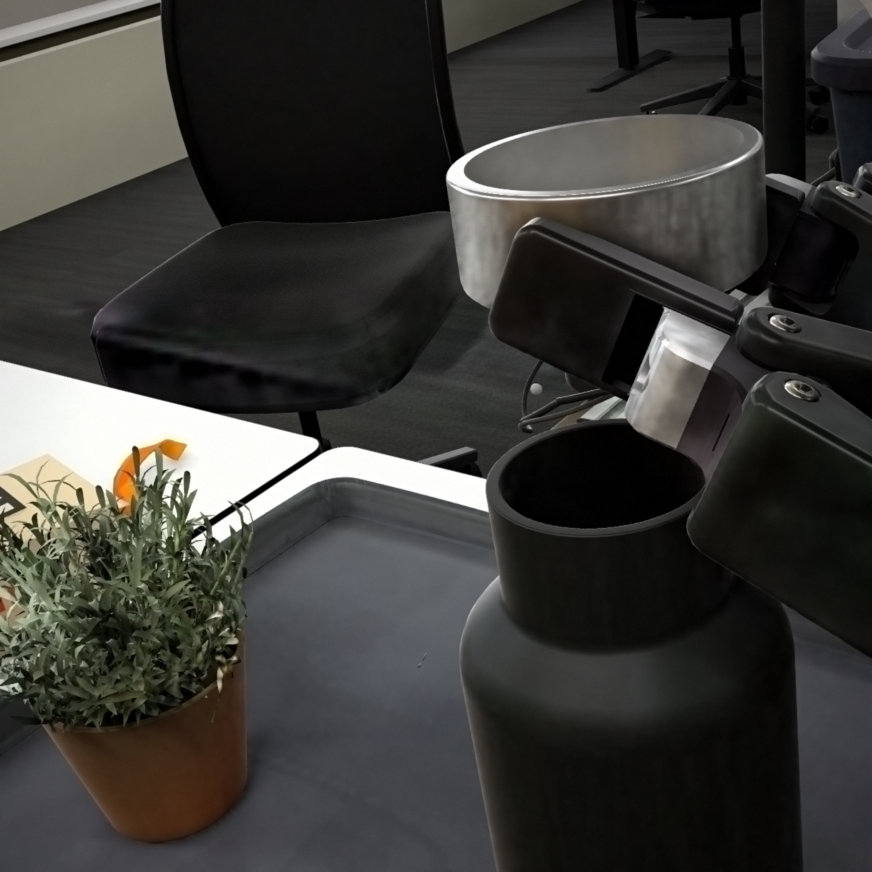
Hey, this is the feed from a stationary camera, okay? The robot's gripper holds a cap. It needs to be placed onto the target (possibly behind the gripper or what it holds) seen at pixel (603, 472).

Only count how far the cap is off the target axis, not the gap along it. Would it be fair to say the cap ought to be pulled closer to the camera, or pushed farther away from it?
pushed
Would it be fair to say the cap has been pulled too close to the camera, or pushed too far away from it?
pulled
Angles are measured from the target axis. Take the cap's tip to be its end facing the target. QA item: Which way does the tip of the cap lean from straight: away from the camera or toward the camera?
The tip leans 2° toward the camera.
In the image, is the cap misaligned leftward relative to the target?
No
